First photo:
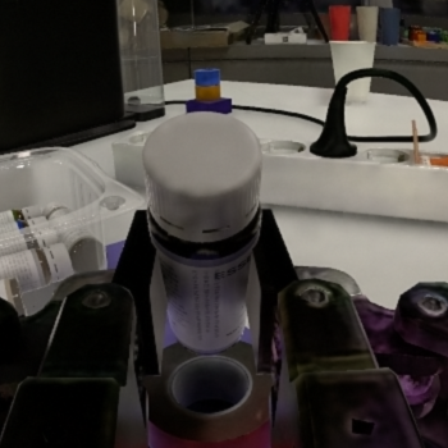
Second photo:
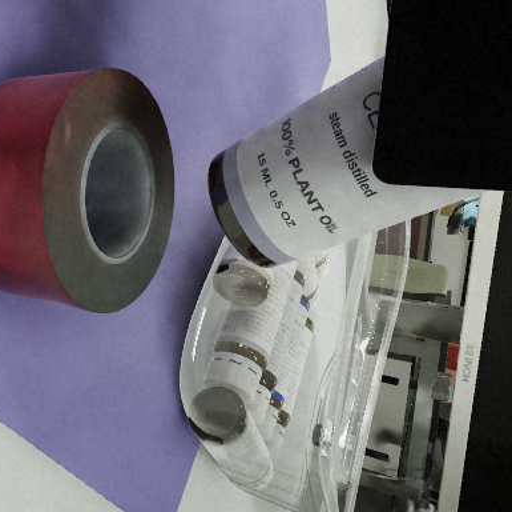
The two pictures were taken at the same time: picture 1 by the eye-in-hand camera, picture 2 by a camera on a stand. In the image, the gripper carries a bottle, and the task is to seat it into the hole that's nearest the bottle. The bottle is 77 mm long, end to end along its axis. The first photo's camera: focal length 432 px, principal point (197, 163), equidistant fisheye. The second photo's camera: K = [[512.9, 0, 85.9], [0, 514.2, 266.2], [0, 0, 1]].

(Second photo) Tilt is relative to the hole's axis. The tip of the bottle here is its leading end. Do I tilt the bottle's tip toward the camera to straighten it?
Yes.

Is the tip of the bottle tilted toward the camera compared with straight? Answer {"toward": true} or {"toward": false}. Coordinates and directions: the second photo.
{"toward": false}

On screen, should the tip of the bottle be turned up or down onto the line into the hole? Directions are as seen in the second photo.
up

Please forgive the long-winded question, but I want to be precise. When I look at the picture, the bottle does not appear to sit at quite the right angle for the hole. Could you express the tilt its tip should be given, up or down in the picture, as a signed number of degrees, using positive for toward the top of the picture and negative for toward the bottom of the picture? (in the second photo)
+26°

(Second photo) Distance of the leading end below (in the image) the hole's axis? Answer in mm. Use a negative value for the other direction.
2.3

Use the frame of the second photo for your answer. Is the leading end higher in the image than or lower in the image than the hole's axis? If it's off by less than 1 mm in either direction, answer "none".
lower
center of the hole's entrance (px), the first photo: (210, 383)
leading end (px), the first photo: (208, 322)
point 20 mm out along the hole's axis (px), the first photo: (208, 342)
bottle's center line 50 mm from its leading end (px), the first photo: (205, 235)
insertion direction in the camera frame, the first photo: [0.05, 0.95, 0.31]
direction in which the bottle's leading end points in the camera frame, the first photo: [0.03, 0.69, 0.72]
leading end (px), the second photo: (243, 211)
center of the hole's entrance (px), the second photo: (121, 194)
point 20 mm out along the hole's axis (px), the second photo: (209, 197)
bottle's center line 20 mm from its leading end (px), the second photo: (351, 160)
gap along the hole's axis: 26.6 mm
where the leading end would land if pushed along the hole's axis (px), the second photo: (121, 204)
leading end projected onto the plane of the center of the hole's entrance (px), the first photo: (210, 379)

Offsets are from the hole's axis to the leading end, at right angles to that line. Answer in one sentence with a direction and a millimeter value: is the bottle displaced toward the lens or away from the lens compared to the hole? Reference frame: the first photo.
It is displaced 2.3 mm away from the lens.

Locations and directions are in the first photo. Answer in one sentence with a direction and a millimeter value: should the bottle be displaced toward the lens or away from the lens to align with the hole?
It should be displaced 2.3 mm toward the lens.
